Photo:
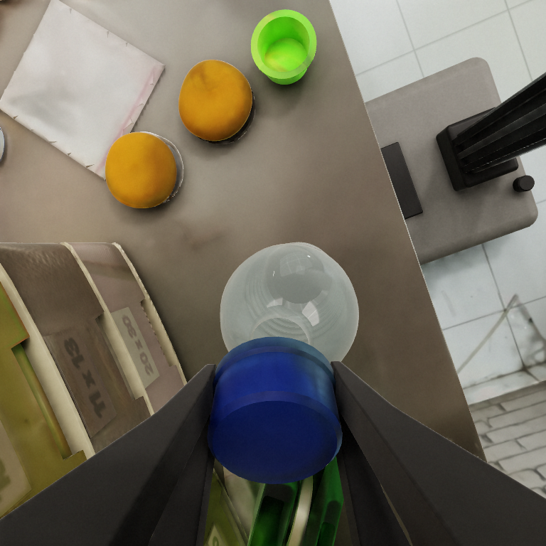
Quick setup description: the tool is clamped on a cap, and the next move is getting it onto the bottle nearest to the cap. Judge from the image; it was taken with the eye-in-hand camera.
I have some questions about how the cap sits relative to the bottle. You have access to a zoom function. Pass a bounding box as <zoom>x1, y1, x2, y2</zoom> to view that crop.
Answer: <zoom>170, 240, 430, 500</zoom>
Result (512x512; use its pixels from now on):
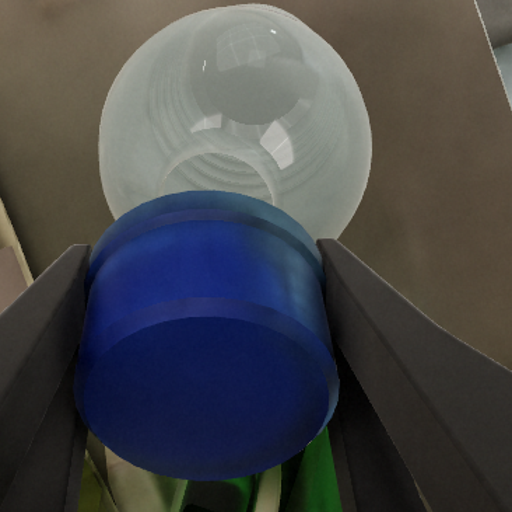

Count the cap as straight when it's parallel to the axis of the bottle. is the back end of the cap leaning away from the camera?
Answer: yes

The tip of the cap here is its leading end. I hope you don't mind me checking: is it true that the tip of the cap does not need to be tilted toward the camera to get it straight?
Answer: Yes

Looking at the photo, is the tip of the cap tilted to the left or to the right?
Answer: To the left.

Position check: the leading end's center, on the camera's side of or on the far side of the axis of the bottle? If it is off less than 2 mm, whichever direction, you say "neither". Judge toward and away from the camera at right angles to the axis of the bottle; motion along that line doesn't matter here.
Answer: camera's side

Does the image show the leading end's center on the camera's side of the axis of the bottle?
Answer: yes

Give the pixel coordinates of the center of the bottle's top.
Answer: (214, 211)

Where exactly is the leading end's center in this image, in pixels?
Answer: (205, 286)

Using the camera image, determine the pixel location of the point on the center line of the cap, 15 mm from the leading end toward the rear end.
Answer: (206, 371)

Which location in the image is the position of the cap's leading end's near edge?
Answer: (239, 193)

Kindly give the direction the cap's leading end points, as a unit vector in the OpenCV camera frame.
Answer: [0.00, -0.47, 0.88]

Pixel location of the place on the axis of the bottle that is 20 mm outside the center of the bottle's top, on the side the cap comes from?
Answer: (205, 241)

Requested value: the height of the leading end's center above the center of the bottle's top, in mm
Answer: 51.4

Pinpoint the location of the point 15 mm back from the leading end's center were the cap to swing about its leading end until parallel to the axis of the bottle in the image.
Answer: (194, 331)

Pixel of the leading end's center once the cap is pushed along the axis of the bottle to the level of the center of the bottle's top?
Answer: (227, 194)

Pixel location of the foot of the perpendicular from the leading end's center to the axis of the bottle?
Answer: (186, 310)
